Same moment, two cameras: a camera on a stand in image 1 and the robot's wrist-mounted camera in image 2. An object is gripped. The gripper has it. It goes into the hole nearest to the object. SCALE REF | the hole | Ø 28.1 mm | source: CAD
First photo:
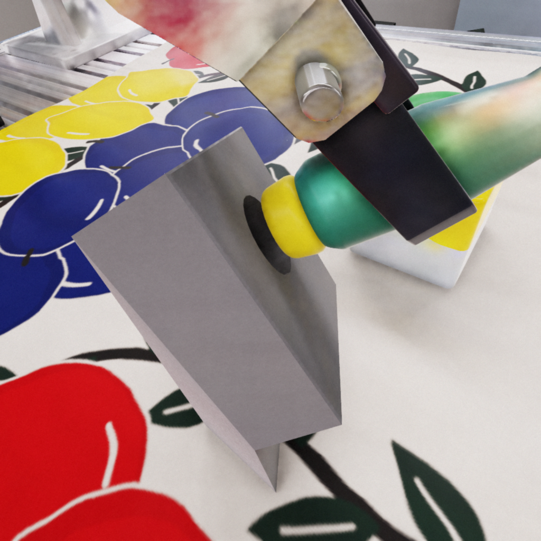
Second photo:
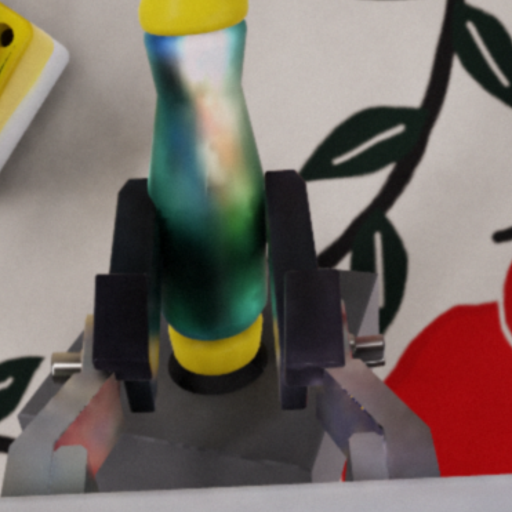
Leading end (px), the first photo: [276, 226]
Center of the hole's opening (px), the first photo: [268, 234]
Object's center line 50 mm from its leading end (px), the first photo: [438, 150]
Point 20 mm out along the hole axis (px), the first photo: [324, 205]
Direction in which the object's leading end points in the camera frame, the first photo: [-0.87, 0.37, 0.32]
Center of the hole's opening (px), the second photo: [217, 359]
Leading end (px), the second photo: [217, 352]
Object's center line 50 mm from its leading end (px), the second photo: [195, 182]
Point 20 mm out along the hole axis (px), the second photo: [209, 300]
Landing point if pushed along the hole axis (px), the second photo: [219, 363]
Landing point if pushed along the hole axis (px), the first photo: [265, 232]
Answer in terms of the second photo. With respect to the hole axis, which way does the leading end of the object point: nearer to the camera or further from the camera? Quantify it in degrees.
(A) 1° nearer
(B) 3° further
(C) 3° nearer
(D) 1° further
C
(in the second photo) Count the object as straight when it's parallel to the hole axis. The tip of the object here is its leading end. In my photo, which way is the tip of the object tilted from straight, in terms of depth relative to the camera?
Toward the camera
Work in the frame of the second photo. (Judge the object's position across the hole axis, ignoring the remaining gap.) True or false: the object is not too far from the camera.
True
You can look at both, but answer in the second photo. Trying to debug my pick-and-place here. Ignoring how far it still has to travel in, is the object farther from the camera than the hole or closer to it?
Closer
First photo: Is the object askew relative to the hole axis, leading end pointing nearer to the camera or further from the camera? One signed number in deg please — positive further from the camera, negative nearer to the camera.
-1
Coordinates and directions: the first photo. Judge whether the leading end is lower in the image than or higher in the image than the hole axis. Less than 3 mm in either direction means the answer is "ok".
ok
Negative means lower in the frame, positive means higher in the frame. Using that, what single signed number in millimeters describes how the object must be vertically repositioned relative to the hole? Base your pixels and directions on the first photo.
-1.2 mm
